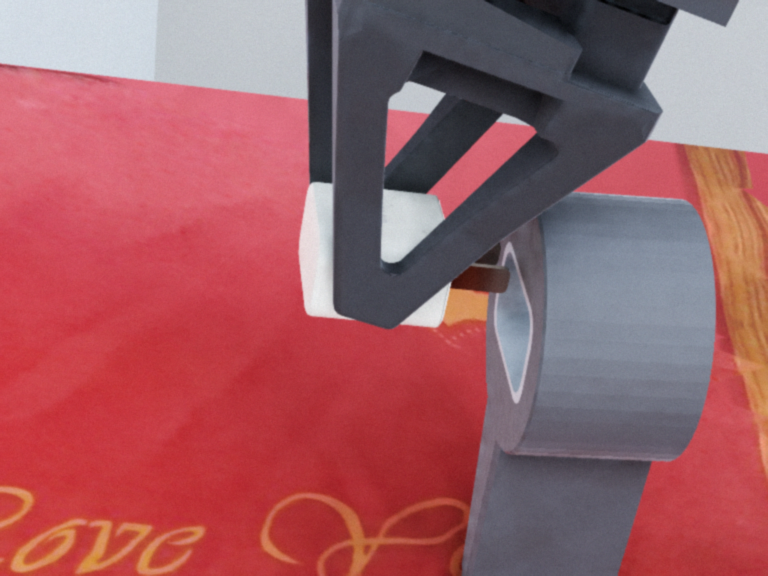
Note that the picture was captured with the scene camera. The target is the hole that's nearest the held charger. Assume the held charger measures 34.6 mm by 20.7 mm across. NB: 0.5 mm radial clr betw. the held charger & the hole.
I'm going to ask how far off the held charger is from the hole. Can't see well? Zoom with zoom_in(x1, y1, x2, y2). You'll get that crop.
zoom_in(290, 80, 720, 510)
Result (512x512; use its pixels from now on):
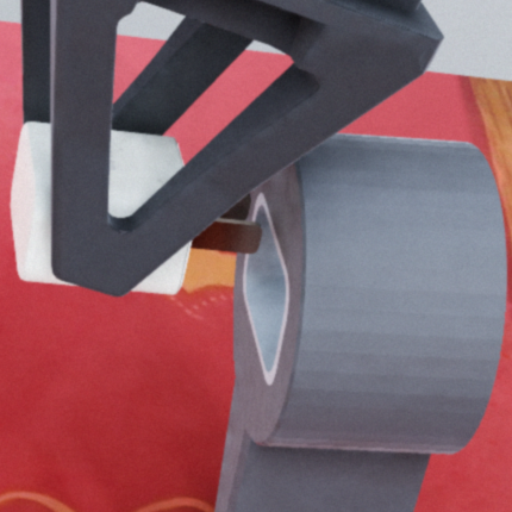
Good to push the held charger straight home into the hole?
No. Swing the held charger's back end 2° toward the bottom of the picture and 2° further from the camera, pivoting on its leading end. Shift the held charger 12.5 mm toward the bottom of the picture and 1.7 mm further from the camera. Then push it straight in.
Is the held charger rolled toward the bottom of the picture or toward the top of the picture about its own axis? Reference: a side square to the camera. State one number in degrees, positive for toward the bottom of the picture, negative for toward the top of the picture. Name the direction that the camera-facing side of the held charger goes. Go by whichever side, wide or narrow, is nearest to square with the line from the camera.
28
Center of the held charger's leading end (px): (254, 222)
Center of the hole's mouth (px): (264, 286)
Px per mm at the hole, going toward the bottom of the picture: 5.1
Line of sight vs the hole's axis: 78°
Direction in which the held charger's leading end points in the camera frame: [0.98, 0.10, 0.17]
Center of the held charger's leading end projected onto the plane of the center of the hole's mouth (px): (270, 223)
